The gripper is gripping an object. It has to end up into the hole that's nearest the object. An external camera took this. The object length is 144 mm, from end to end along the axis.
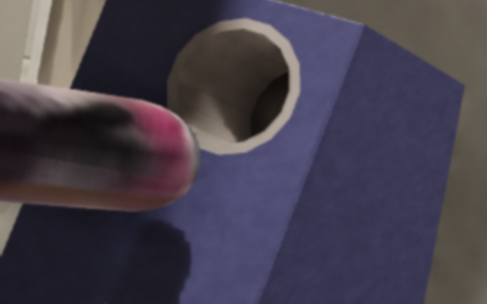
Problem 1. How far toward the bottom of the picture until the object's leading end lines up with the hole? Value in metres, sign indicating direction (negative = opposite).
-0.0125
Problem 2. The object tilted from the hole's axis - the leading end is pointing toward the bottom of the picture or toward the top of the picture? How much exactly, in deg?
up, 10°
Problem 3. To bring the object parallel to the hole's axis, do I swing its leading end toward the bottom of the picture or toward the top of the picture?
down
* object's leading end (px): (160, 158)
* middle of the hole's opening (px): (232, 85)
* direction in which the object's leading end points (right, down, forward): [0.45, 0.16, 0.88]
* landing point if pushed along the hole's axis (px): (211, 179)
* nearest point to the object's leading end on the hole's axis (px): (183, 61)
